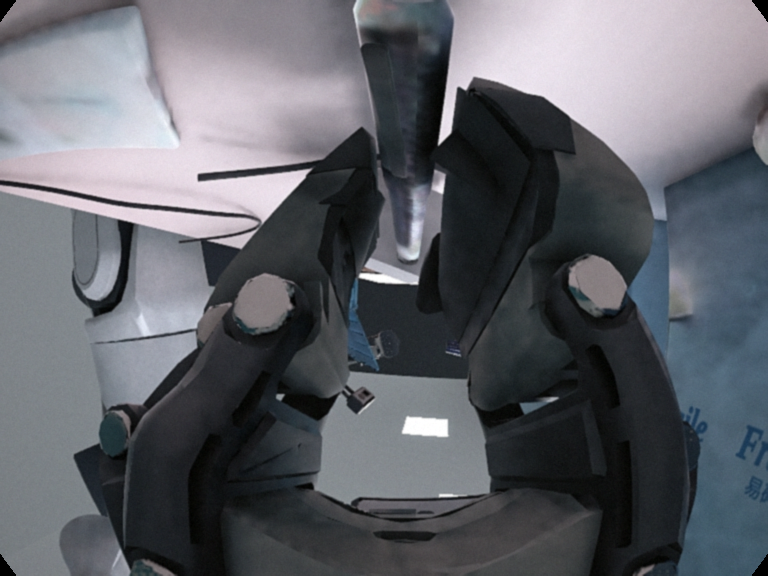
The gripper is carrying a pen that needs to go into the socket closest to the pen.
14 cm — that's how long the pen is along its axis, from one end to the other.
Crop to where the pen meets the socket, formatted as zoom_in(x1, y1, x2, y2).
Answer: zoom_in(360, 190, 460, 290)
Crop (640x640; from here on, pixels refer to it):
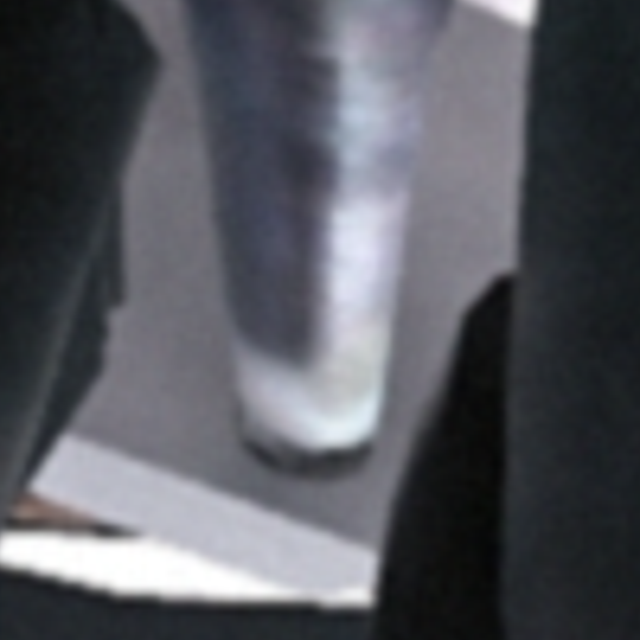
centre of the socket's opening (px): (302, 433)
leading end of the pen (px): (307, 431)
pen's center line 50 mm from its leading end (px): (304, 238)
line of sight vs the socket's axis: 13 deg
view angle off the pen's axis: 13 deg
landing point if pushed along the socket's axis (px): (302, 434)
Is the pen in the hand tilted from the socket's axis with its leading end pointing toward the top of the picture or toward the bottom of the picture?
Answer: down
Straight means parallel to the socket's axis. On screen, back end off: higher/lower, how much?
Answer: Higher, 6°
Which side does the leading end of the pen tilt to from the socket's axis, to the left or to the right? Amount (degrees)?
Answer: right, 12 deg
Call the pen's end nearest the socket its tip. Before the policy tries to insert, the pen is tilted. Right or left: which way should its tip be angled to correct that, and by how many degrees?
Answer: Left, 12 degrees
